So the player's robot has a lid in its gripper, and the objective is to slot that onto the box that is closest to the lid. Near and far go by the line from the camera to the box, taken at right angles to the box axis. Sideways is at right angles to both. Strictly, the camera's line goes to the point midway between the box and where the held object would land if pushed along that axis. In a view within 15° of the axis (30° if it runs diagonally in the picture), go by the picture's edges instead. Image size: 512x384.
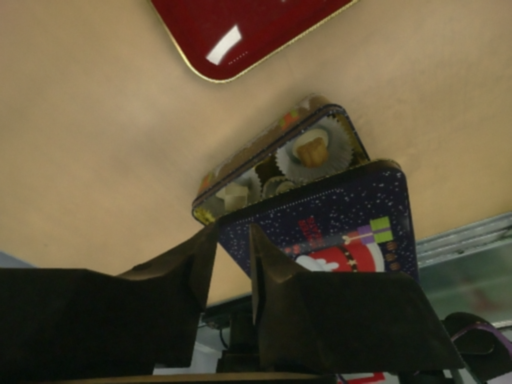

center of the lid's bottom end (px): [318, 251]
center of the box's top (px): [300, 220]
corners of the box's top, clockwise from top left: [184, 212], [343, 99], [403, 226], [278, 279]
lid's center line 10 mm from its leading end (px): [319, 259]
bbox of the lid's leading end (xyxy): [204, 147, 418, 303]
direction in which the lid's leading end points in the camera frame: [0.09, -0.57, 0.82]
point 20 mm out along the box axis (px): [304, 234]
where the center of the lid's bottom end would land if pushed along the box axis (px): [313, 237]
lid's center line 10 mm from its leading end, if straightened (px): [320, 259]
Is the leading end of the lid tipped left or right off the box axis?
right
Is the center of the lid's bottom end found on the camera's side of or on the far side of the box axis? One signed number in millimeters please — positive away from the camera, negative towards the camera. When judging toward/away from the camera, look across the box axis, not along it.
+34.2
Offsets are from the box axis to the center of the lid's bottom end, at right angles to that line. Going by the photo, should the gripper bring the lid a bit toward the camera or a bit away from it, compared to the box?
A bit toward the camera, 34.2 mm.
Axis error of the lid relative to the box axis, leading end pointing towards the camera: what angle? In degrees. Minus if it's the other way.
-5
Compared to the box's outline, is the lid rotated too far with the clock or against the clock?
with
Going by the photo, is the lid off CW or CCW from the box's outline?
It's off 11° CW.
